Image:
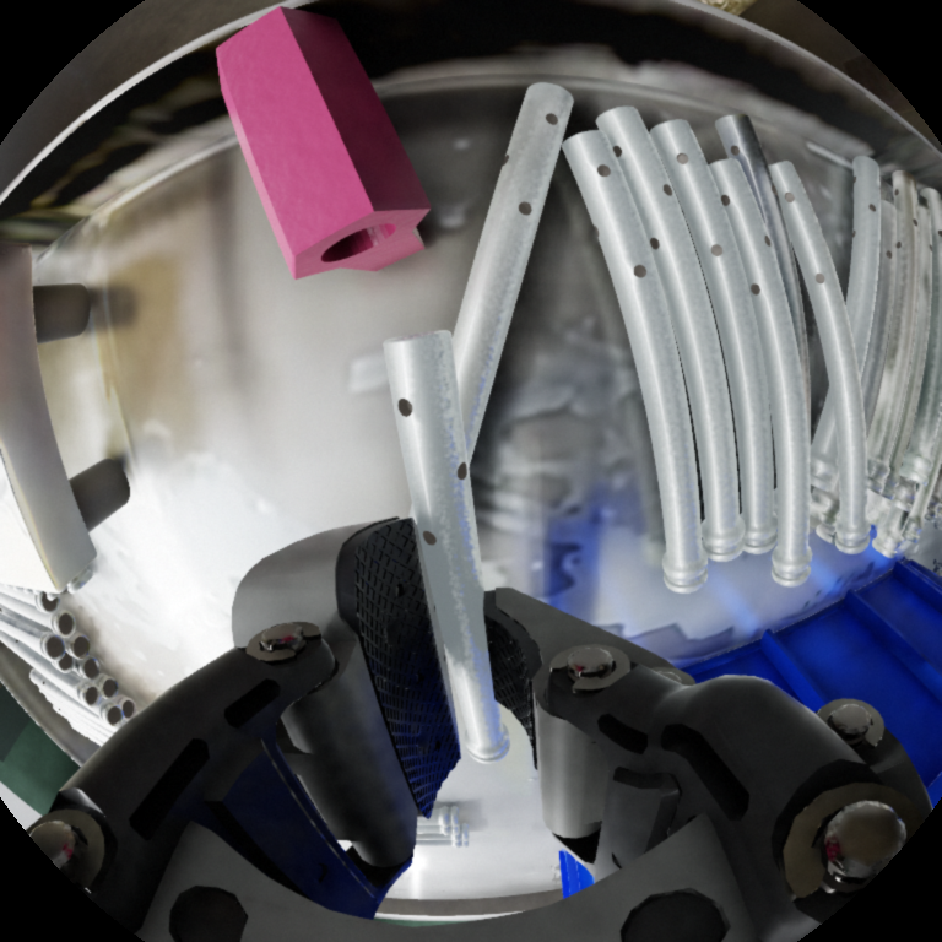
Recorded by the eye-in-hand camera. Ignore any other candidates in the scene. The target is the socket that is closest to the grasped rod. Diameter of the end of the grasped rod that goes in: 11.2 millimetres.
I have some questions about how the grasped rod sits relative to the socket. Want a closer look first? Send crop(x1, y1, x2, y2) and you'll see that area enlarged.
crop(270, 170, 670, 570)
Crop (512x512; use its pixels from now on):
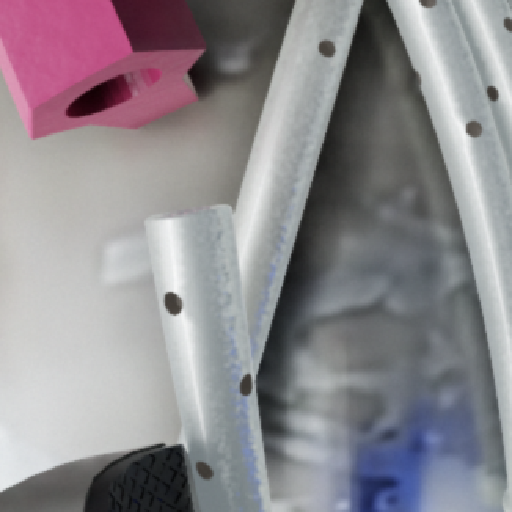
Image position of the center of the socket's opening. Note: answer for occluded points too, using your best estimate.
(113, 93)
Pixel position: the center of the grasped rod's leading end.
(187, 210)
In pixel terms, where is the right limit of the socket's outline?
(162, 72)
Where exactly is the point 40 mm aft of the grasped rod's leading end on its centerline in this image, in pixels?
(230, 478)
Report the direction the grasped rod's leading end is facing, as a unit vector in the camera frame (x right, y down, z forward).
[-0.12, -0.91, -0.40]
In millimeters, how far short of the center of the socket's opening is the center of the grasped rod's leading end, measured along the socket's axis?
18.1 mm
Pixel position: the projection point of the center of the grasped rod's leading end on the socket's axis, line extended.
(169, 218)
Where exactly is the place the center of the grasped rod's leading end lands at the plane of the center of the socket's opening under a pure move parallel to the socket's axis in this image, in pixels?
(132, 85)
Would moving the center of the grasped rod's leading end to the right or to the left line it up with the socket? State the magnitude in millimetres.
left, 2.5 mm
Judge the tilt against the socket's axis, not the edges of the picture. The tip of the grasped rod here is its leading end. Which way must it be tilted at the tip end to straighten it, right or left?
left
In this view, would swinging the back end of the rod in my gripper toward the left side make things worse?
Yes
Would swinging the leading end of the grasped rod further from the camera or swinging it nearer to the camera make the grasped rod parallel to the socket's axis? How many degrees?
further, 3°
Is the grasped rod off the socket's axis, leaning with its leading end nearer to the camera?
yes
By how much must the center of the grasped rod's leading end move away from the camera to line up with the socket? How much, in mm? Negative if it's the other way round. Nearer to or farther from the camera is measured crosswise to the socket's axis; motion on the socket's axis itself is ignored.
-0.2
